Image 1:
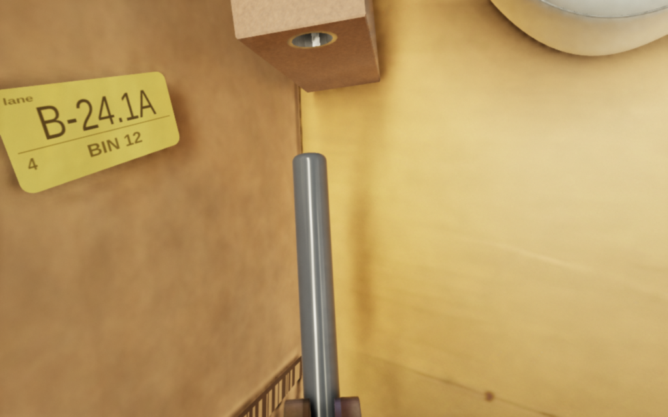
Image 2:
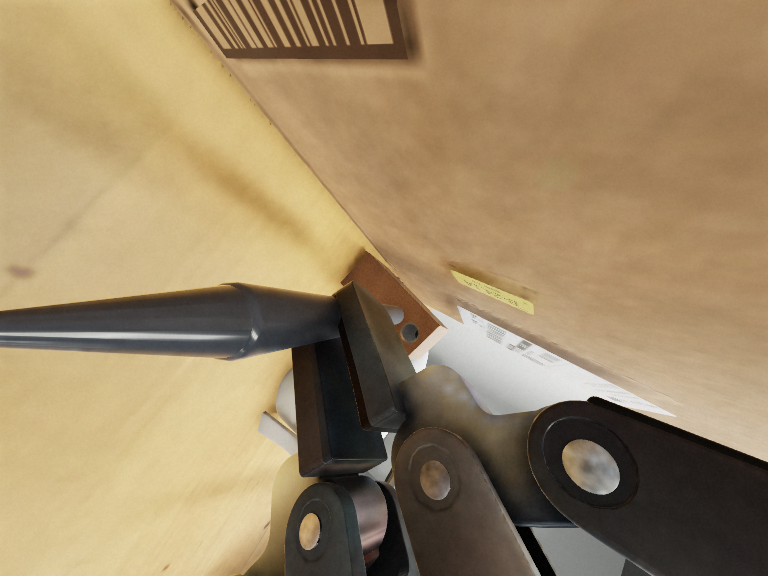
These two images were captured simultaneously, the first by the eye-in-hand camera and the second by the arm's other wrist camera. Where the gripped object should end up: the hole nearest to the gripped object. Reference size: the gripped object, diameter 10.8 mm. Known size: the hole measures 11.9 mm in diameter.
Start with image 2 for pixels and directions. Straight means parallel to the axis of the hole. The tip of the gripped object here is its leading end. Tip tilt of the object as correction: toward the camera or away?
As correction, the tip should be tilted 11° toward the camera.
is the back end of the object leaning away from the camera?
no
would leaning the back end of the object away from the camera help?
yes
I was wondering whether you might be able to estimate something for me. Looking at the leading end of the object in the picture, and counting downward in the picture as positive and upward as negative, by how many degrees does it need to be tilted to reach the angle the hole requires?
+5°
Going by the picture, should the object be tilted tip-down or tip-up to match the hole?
tip-down
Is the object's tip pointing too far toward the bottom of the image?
No
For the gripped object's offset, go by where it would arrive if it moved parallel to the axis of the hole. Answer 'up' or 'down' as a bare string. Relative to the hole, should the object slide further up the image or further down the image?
down
